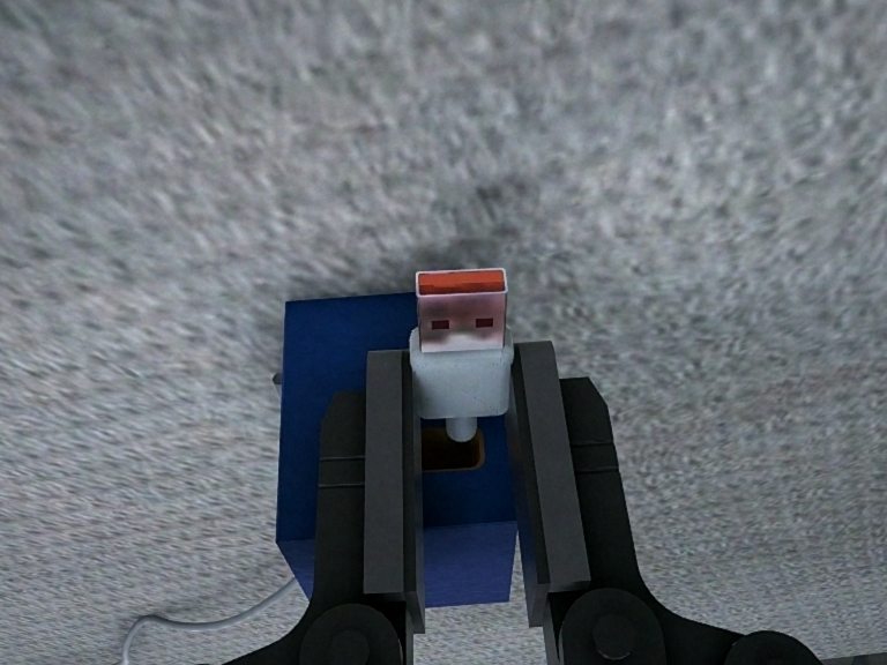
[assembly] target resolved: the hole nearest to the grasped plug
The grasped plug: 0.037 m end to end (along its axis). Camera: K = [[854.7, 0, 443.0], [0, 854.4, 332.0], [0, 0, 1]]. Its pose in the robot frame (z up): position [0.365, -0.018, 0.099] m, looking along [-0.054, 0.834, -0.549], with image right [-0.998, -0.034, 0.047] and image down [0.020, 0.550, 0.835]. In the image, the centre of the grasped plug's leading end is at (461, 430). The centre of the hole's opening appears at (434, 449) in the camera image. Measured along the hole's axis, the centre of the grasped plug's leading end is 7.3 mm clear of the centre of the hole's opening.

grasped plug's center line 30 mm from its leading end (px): (461, 315)
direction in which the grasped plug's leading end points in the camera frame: [0.02, 0.62, 0.78]
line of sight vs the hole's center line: 26°
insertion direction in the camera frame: [0.03, 0.55, 0.84]
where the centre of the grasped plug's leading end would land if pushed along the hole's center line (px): (461, 449)
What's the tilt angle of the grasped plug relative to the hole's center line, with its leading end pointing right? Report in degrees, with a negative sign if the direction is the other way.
-1
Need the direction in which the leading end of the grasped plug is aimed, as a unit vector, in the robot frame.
[-0.05, 1.00, 0.09]
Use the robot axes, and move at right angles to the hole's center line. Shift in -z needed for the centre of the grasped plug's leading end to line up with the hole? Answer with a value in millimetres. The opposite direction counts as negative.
0.3
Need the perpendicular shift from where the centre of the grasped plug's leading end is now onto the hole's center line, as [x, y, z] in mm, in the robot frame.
[4.8, 0.3, -0.3]
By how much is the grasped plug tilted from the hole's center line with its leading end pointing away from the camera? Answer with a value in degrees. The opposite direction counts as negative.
-5
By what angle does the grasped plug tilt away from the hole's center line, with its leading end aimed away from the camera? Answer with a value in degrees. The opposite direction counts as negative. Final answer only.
-5
